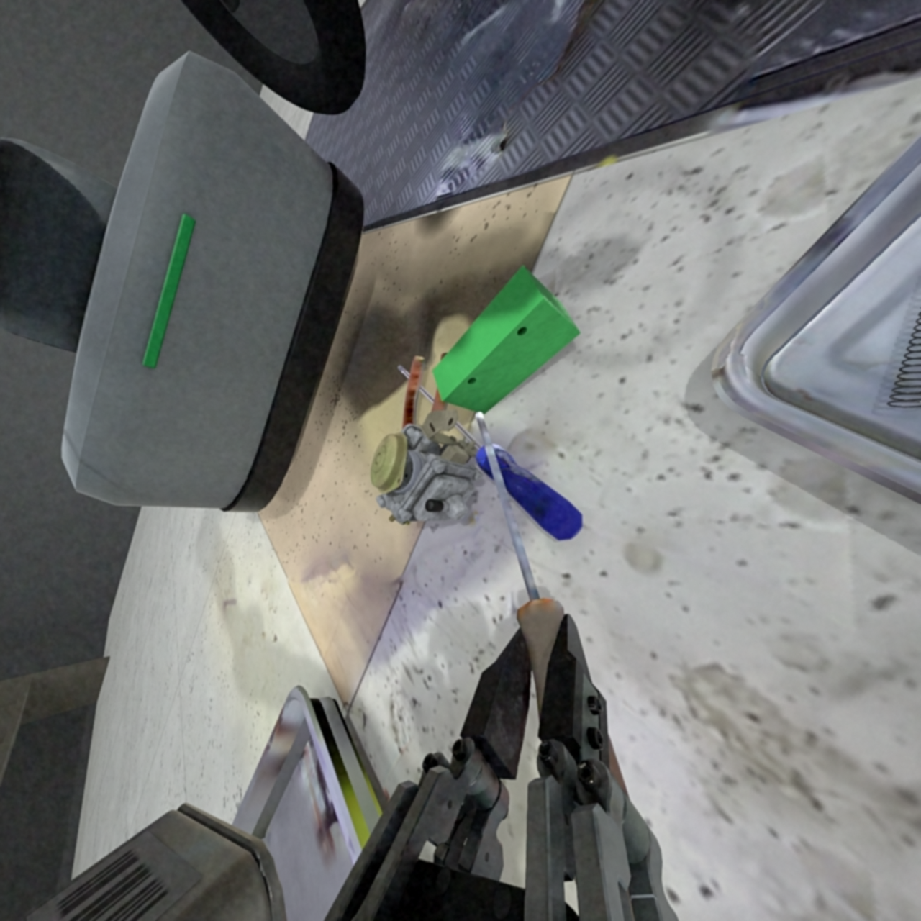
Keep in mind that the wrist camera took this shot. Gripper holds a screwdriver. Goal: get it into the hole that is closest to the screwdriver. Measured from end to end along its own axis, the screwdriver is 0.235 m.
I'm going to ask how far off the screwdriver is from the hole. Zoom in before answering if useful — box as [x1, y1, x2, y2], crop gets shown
[420, 350, 530, 460]
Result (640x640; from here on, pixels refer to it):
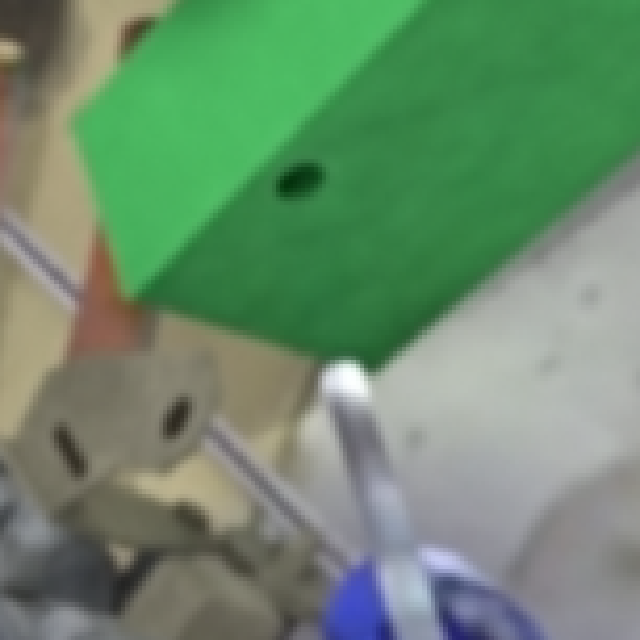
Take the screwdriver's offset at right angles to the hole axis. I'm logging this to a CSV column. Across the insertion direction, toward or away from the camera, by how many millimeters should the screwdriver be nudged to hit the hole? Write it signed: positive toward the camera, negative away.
8
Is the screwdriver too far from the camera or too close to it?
Too far from the camera, by 8 mm.
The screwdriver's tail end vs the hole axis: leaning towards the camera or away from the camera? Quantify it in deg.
9° towards
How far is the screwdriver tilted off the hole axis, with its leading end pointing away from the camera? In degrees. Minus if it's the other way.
9
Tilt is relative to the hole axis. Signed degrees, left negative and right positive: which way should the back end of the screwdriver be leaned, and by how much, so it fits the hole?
+4°
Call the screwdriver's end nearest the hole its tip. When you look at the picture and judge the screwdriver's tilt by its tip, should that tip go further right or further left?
The tip should go further left.
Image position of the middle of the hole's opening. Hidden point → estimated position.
(300, 181)
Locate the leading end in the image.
(340, 373)
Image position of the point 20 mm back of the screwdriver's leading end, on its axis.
(372, 488)
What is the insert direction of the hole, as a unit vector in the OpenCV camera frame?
[-0.27, -0.87, 0.41]
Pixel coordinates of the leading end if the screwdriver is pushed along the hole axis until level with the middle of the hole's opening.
(285, 226)
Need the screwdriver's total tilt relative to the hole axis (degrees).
9
